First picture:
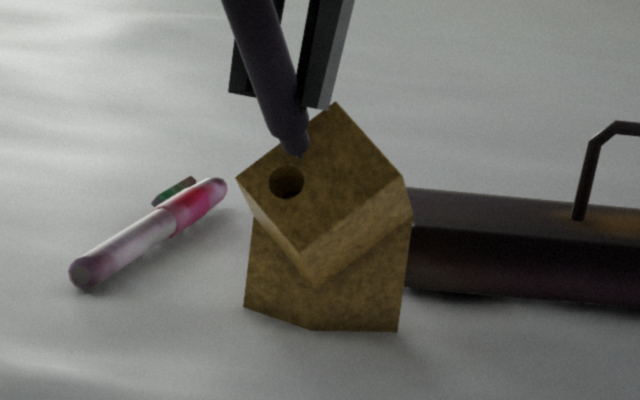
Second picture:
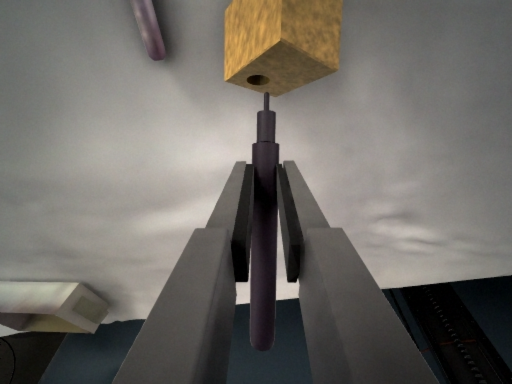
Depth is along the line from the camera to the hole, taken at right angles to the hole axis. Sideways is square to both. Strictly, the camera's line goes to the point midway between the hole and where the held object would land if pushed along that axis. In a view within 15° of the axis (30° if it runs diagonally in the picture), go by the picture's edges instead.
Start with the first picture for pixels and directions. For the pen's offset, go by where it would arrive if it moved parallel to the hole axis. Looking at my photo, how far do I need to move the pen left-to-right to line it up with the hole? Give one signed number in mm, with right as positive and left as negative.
-6 mm
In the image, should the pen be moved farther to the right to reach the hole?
No
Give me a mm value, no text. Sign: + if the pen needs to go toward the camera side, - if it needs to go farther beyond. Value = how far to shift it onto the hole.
2
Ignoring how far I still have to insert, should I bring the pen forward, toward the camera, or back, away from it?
I should bring it forward.
